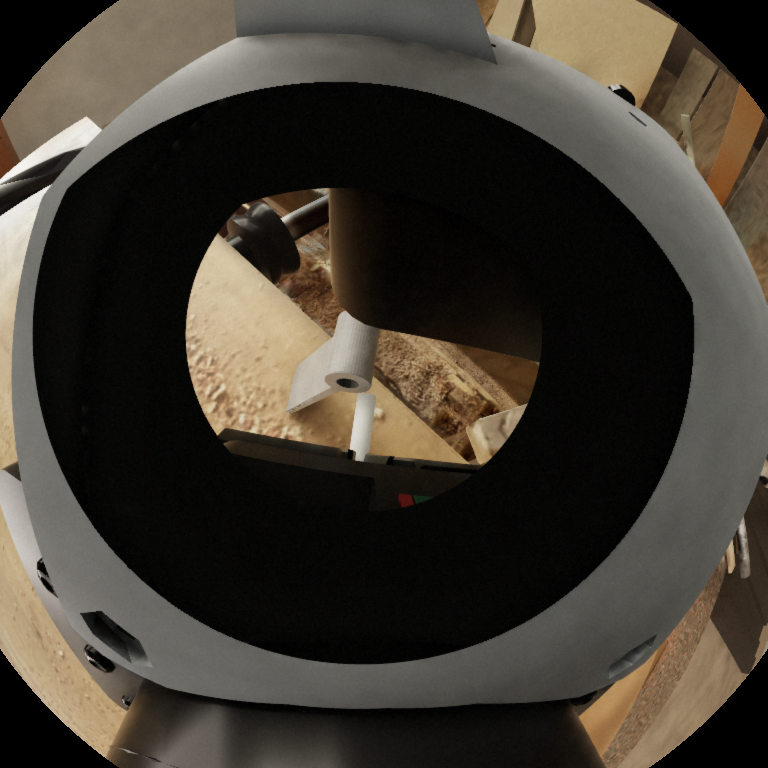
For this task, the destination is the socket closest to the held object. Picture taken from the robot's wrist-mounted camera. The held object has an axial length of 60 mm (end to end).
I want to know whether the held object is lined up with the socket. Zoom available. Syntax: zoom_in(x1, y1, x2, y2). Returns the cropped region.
zoom_in(310, 340, 440, 470)
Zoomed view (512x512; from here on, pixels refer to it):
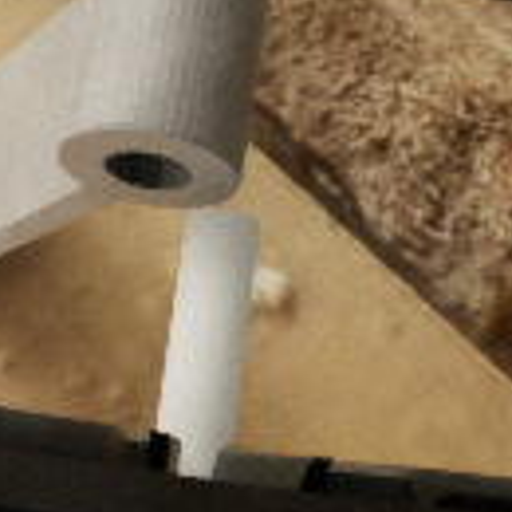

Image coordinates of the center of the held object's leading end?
(223, 220)

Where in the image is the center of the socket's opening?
(147, 171)

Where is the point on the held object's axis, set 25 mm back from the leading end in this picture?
(191, 456)

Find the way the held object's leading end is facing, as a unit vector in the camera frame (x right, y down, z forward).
[0.12, -0.94, 0.33]

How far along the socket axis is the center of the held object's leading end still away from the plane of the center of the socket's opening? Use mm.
2.5 mm

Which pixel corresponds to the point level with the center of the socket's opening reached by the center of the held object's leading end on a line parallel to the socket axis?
(227, 199)

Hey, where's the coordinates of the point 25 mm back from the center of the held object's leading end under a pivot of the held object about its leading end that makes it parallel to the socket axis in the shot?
(188, 453)

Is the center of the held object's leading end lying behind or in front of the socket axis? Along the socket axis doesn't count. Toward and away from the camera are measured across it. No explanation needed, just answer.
behind

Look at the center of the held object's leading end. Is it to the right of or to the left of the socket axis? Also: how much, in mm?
right, 8.6 mm
